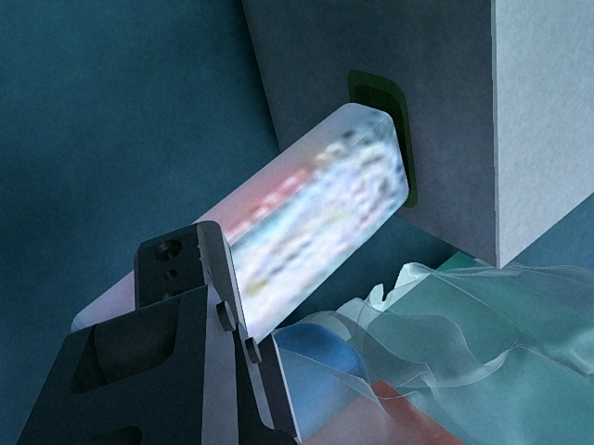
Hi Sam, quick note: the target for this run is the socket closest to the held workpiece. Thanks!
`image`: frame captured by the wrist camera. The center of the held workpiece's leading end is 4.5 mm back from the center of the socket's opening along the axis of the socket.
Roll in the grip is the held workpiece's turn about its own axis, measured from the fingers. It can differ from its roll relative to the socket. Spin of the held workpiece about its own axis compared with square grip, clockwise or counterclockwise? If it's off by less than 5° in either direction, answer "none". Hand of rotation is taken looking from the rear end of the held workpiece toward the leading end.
none

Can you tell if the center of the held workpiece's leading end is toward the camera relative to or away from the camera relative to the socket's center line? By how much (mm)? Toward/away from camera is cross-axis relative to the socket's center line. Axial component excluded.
Toward, 5.8 mm

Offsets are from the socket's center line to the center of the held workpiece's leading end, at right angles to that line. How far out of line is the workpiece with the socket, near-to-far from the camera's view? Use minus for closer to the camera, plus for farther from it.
-5.8 mm

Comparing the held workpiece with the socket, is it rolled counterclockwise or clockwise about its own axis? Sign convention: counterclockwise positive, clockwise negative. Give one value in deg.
-0.9

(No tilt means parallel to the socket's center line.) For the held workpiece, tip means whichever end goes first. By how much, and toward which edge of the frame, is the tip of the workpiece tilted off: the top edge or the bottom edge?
7.7° toward the top edge

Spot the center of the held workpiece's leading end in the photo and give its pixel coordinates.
(384, 147)

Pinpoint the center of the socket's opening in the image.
(382, 141)

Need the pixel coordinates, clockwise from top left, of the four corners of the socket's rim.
(351, 80), (400, 96), (412, 200), (368, 179)

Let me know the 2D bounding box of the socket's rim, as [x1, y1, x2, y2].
[351, 80, 412, 200]

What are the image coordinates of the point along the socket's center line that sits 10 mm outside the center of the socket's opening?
(359, 155)

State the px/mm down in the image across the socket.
3.1

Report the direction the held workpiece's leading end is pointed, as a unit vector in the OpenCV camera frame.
[0.70, -0.61, 0.37]

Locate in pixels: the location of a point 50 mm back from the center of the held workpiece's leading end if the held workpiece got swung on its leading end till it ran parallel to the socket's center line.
(255, 228)

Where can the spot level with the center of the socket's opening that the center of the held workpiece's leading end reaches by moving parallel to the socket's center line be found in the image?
(394, 140)

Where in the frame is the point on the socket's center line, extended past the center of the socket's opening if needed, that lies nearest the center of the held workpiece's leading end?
(372, 147)
